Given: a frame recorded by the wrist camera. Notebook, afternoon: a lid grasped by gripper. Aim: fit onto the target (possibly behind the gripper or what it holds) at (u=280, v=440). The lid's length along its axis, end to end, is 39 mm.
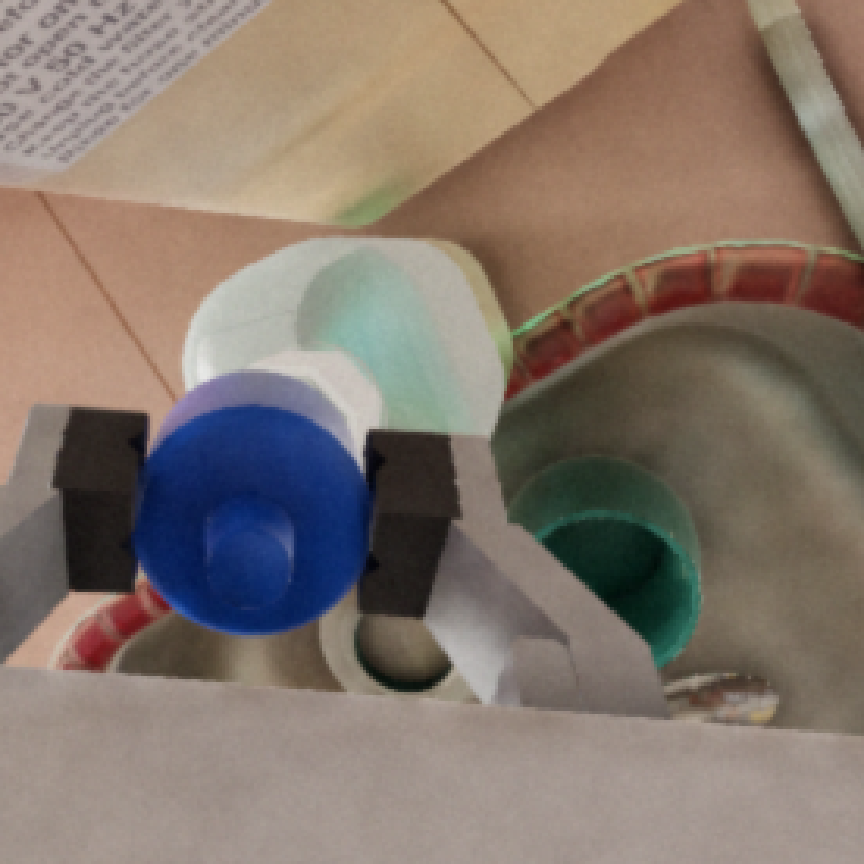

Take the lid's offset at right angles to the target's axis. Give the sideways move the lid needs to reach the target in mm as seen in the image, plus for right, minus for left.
+2 mm
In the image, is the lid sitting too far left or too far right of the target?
Left
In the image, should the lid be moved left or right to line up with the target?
Right
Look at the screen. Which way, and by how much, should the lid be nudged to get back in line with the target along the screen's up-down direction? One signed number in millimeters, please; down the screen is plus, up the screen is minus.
-3 mm
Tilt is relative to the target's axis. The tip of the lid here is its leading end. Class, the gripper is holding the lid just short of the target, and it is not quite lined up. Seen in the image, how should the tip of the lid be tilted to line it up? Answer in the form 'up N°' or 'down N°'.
down 4°
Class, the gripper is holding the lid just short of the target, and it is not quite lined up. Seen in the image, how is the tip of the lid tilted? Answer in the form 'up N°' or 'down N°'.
up 4°
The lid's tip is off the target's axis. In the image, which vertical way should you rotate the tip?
Down
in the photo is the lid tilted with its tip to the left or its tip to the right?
left
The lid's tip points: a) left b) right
a
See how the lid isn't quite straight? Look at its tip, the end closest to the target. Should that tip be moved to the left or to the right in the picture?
Right
